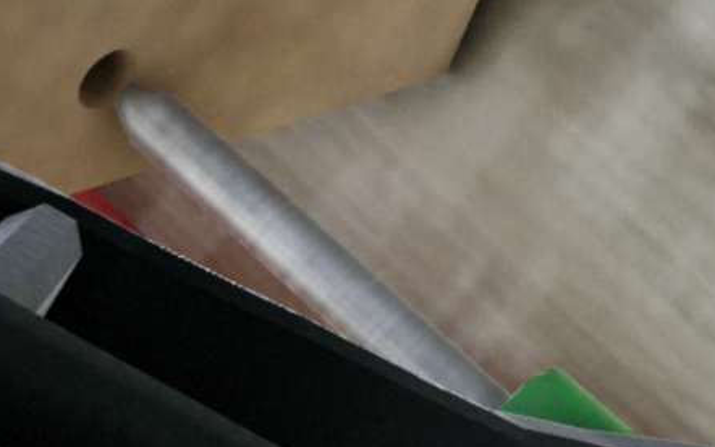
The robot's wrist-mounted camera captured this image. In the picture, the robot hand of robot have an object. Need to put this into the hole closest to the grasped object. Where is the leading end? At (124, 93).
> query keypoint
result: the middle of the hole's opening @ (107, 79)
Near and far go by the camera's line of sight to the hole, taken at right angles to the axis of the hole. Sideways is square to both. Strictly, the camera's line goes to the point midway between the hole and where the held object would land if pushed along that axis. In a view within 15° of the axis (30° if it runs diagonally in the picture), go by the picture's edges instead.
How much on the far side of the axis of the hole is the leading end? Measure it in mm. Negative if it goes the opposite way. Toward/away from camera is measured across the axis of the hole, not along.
3
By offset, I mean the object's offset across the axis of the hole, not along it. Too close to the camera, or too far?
Too far.
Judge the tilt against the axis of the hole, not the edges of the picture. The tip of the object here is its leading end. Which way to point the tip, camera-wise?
Away from the camera.
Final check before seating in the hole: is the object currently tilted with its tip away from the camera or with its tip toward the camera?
It is tilted with its tip 3° toward the camera.
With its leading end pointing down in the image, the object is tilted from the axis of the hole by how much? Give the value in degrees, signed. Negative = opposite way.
-1
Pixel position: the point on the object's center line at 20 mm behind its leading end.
(273, 227)
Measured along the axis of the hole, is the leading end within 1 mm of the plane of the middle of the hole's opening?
Yes
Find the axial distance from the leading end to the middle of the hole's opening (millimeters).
0
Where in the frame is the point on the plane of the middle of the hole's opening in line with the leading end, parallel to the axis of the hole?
(122, 91)
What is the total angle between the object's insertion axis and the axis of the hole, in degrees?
3
